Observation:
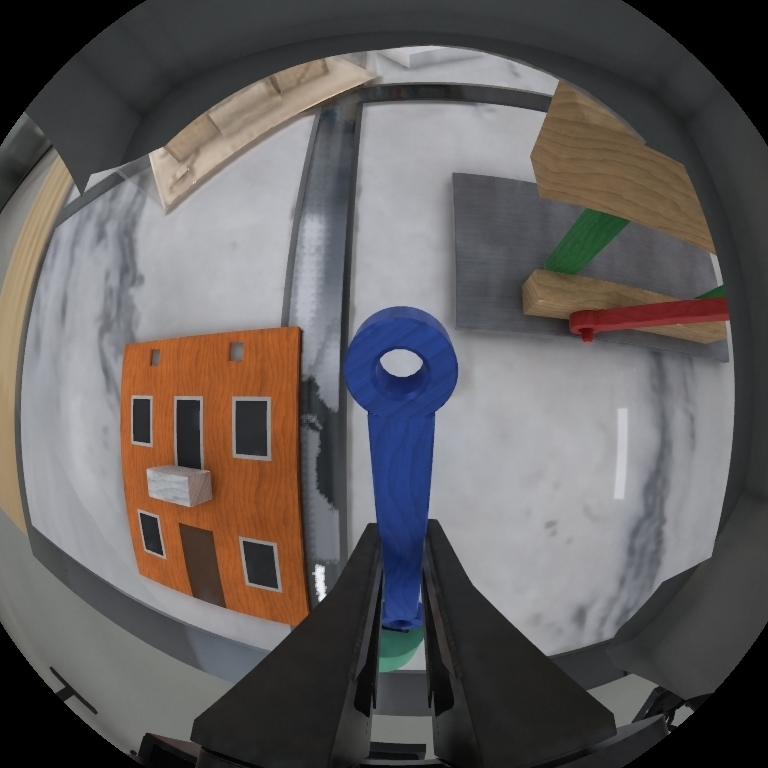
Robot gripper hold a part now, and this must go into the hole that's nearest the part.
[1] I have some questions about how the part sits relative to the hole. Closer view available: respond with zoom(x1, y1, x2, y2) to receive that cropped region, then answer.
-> zoom(340, 530, 470, 660)
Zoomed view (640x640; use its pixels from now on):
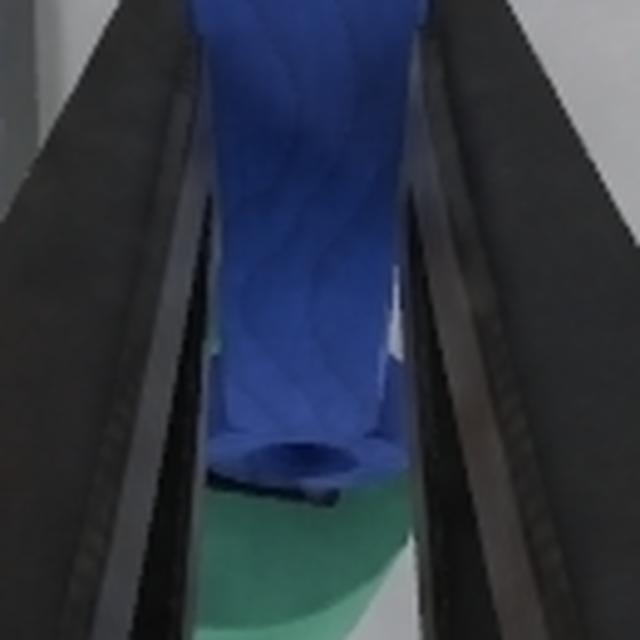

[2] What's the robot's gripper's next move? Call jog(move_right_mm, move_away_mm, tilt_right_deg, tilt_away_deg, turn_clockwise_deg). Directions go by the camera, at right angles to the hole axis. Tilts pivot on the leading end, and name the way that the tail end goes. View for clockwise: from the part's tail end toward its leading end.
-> jog(-8.2, -0.3, 6, 5, 4)

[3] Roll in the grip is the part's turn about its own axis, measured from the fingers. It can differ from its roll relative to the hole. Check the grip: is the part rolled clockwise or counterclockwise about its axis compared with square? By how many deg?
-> clockwise, 3°
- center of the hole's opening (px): [226, 443]
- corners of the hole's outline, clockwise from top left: [131, 384], [336, 417], [325, 500], [112, 466]
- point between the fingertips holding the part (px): [307, 8]
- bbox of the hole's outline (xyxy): [112, 384, 336, 500]
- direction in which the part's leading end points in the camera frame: [0.04, 0.89, 0.46]
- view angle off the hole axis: 23°
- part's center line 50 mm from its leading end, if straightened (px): [382, 227]
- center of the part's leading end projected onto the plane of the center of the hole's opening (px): [300, 459]
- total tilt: 8°
